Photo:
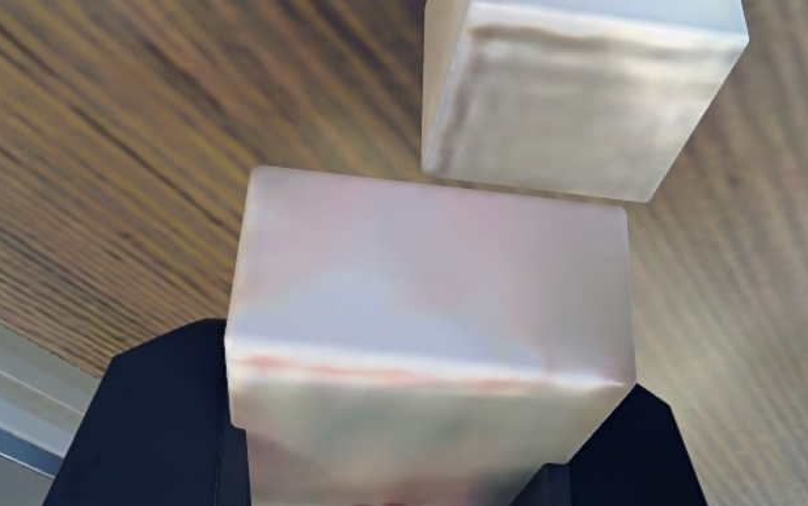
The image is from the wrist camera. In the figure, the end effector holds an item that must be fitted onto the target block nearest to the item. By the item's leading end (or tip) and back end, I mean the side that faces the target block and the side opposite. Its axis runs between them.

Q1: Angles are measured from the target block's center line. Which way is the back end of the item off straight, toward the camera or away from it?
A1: Away from the camera, by 4°.
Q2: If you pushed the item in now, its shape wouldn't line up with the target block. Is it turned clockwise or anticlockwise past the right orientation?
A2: It's turned anticlockwise past it.
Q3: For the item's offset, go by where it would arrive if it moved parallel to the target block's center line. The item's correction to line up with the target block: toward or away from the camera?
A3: Toward
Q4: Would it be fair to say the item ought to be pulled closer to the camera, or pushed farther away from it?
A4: pulled
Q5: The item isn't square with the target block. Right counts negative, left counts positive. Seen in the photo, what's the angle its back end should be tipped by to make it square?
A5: -2°
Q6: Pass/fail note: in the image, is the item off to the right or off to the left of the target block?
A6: Off to the left
